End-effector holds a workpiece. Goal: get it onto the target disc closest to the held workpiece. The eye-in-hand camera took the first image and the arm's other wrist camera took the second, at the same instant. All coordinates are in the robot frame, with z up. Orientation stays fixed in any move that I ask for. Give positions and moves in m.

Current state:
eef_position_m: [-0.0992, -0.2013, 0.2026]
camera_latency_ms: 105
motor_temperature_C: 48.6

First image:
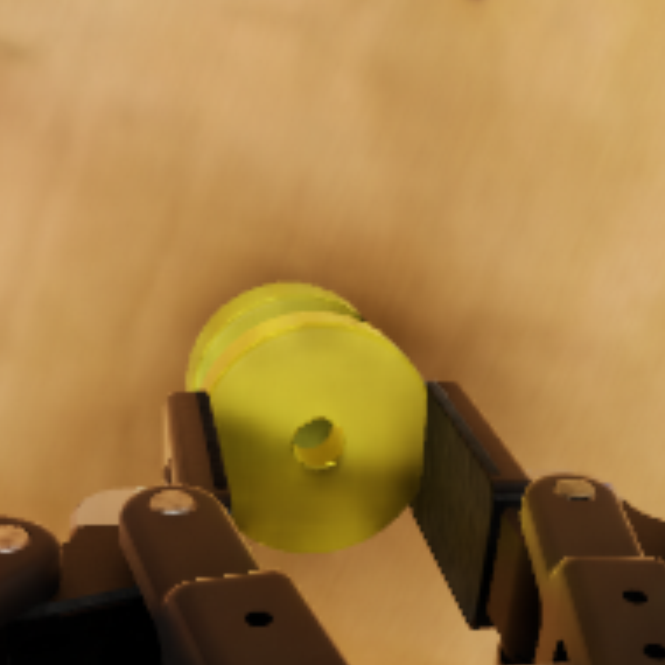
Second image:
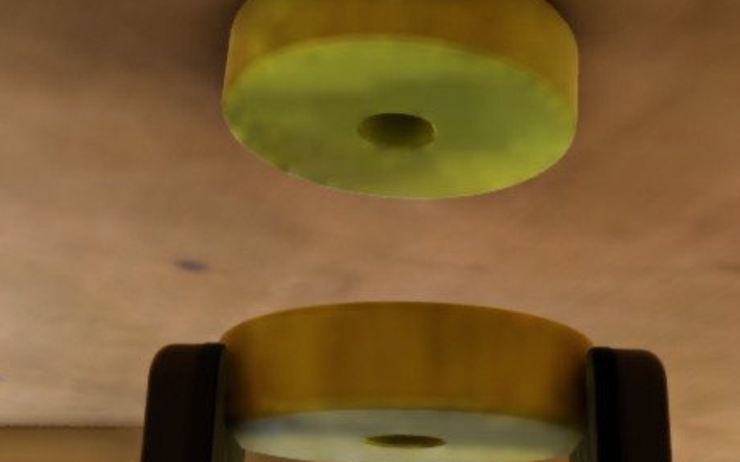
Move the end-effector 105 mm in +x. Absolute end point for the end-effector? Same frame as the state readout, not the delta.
[0.0058, -0.2013, 0.2026]

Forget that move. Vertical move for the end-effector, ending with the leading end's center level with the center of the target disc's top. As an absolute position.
[-0.0992, -0.2013, 0.1809]

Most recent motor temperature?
48.6 C
